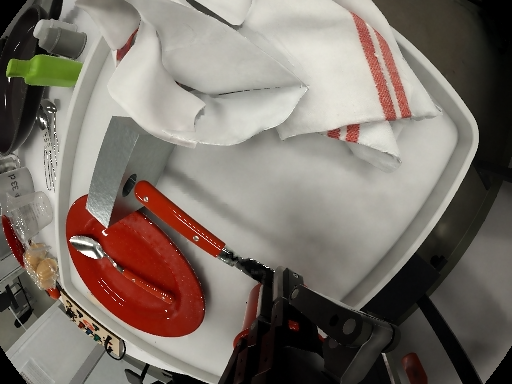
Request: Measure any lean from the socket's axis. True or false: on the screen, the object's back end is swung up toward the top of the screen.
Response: False
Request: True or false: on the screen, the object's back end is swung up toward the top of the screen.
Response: False
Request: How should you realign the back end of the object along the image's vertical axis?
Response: Tilt it up
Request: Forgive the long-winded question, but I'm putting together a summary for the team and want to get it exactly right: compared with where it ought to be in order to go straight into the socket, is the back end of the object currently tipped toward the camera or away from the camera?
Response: Toward
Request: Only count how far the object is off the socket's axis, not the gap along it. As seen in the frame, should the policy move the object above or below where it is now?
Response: Below
